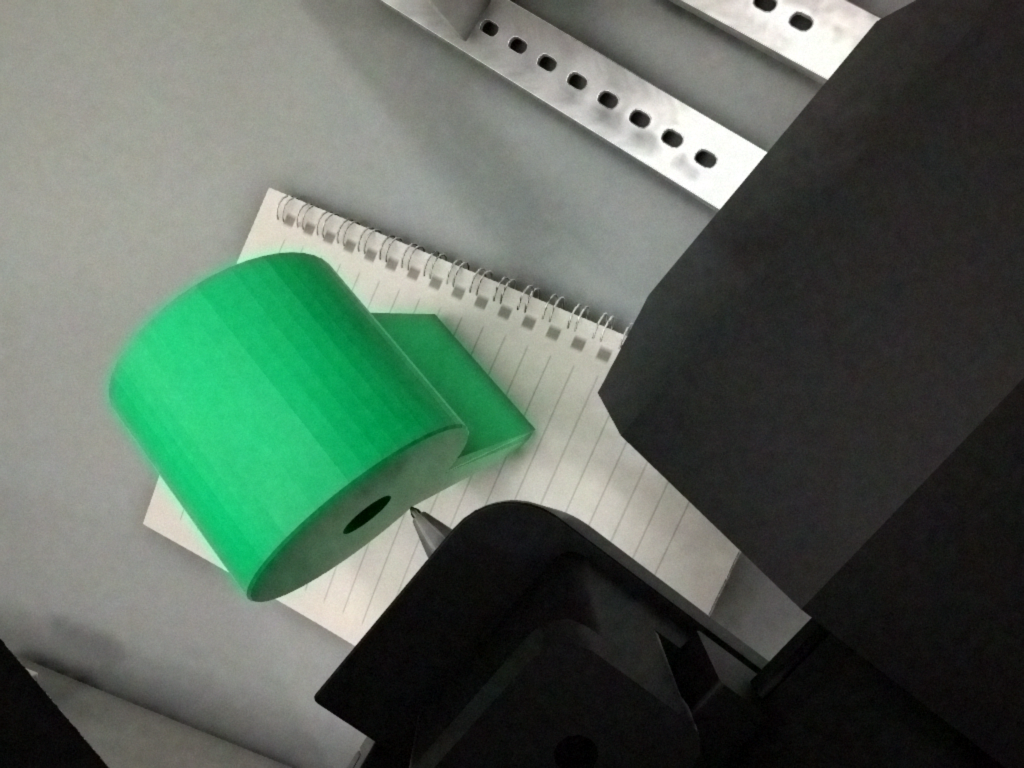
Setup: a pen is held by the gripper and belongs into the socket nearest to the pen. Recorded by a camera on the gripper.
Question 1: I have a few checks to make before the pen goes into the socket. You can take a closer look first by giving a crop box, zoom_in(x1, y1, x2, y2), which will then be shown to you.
zoom_in(310, 440, 480, 610)
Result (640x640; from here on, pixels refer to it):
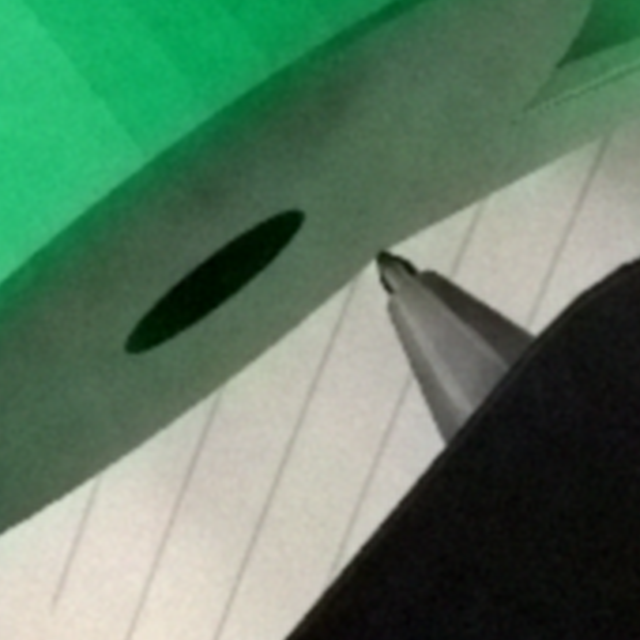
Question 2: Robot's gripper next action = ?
Tilt the pen's rear end 15° farther from the camera, pivoting on its leading end. Shift the pen 0.0079 m left. Then push it straight in.
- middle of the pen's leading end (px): (380, 254)
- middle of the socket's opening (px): (215, 281)
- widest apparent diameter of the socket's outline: 226 px
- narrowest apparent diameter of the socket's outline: 45 px
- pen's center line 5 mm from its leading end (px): (433, 317)
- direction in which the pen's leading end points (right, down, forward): [-0.65, -0.62, 0.44]
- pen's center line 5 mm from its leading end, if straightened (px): (435, 323)
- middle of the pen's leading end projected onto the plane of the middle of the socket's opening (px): (329, 191)
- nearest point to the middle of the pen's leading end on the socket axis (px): (266, 346)
